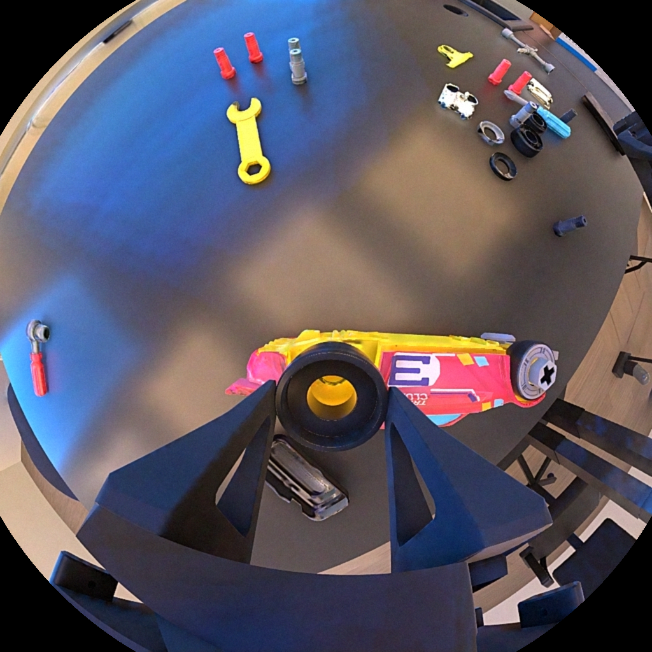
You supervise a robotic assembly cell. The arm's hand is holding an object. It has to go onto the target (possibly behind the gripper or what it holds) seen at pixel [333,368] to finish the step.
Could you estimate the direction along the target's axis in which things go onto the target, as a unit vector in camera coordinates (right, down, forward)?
[0.02, -0.05, 1.00]
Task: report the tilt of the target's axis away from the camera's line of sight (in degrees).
13 deg
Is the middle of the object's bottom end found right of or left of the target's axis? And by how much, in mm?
0 mm
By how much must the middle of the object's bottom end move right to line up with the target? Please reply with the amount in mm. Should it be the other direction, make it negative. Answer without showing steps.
0
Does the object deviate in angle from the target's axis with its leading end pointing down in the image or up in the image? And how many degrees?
Up, 6 deg
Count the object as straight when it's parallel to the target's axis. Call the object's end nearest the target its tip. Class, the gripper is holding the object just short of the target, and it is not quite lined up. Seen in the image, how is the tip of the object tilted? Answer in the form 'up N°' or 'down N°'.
up 6°
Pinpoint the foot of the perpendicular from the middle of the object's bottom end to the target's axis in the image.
(333, 376)
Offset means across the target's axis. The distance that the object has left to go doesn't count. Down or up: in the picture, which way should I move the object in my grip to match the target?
up
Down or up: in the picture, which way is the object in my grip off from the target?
down
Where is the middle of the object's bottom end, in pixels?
(332, 385)
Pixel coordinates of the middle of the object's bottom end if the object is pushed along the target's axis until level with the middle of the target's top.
(332, 376)
